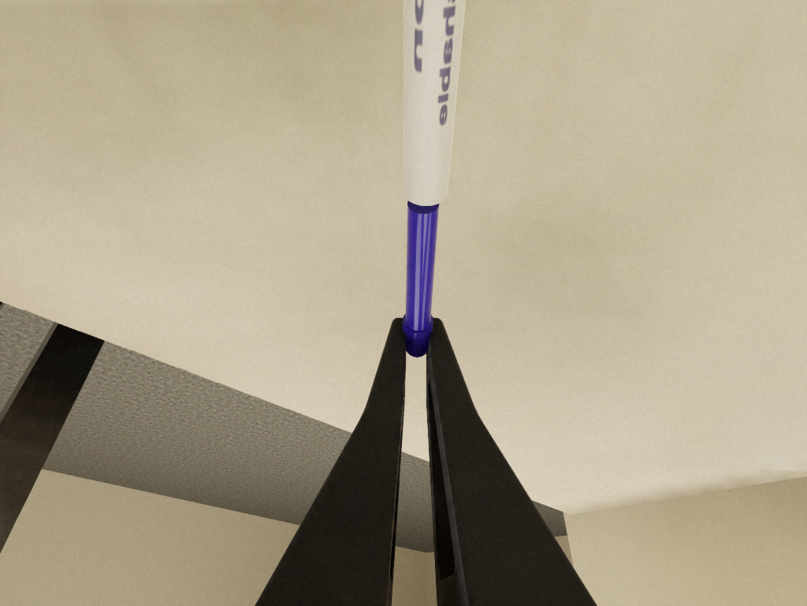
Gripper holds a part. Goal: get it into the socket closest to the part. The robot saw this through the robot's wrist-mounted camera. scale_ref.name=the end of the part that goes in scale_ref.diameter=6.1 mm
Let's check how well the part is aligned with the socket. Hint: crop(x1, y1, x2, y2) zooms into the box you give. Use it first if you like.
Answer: crop(330, 140, 520, 330)
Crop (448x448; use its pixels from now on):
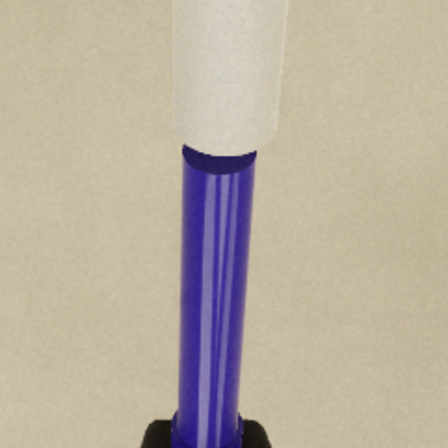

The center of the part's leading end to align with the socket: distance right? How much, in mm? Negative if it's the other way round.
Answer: 0

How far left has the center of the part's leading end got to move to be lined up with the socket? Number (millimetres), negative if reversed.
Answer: 0

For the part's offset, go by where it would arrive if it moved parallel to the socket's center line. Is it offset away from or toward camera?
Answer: Toward

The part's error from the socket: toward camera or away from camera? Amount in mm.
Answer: Toward camera, 1 mm.

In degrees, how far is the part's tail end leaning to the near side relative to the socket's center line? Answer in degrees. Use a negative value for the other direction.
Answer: 1.5
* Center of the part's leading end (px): [219, 150]
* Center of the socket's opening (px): [224, 122]
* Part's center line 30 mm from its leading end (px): [209, 387]
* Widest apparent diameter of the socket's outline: 87 px
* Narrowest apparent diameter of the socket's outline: 55 px
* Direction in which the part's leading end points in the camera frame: [0.00, -0.63, -0.77]
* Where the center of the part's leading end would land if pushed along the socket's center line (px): [220, 127]
